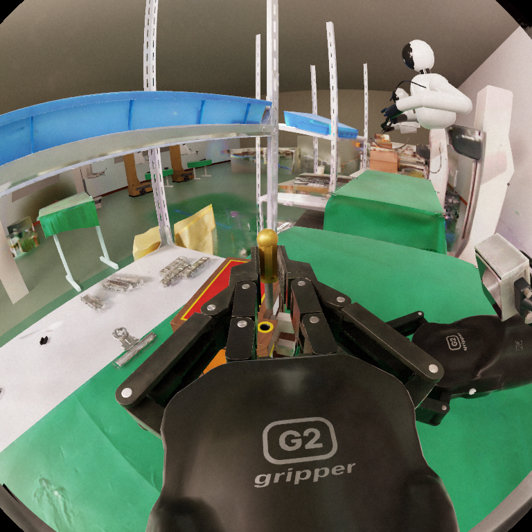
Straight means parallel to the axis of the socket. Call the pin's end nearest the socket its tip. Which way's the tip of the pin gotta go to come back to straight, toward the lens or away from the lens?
Away
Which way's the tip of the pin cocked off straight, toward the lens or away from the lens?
Toward
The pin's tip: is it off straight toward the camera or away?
Toward, by 7°.
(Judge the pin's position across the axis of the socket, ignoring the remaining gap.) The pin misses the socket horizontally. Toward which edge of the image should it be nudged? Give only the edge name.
left
